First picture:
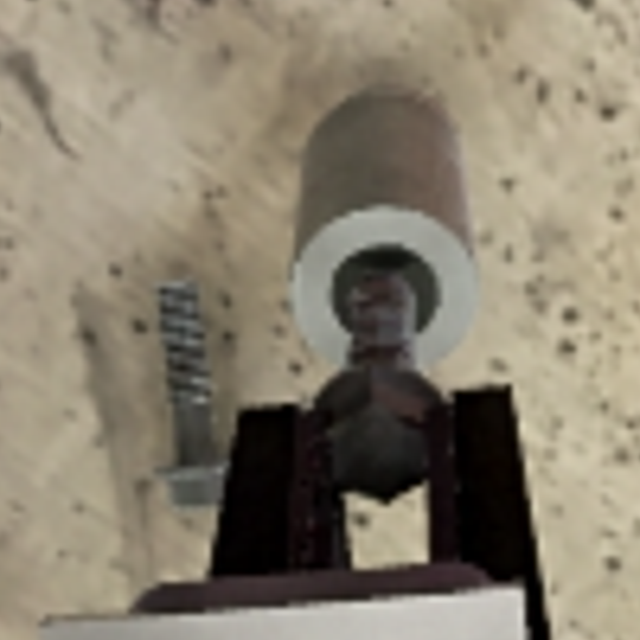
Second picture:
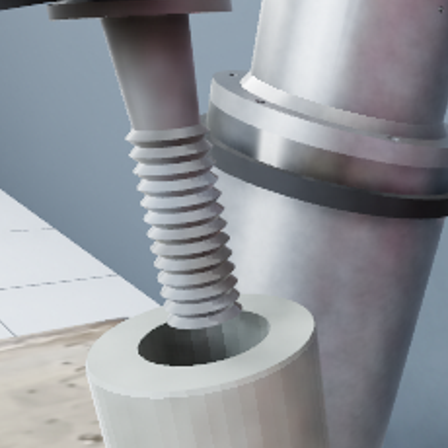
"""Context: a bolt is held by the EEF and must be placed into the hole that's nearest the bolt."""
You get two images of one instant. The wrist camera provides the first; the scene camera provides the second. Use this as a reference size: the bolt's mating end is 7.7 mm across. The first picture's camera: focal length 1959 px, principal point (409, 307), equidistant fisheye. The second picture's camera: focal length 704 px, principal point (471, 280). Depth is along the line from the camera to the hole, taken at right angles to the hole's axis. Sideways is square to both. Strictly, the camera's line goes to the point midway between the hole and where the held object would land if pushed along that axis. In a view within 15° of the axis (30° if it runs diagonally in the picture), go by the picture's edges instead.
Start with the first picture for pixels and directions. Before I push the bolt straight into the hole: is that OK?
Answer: Yes. It's lined up and straight, so push it straight in.
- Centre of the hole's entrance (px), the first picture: (384, 294)
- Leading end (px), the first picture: (382, 301)
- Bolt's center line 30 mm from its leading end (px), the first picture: (379, 423)
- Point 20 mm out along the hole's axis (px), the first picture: (385, 368)
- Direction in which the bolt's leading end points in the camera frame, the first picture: [0.00, -0.45, 0.90]
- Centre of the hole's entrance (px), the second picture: (205, 335)
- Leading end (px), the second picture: (205, 313)
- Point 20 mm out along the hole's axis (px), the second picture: (171, 152)
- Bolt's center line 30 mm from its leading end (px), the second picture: (144, 15)
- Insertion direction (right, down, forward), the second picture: [0.02, 0.93, 0.38]
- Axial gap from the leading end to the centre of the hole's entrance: 2.5 mm
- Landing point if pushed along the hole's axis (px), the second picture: (209, 334)
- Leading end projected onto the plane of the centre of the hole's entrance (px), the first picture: (382, 292)
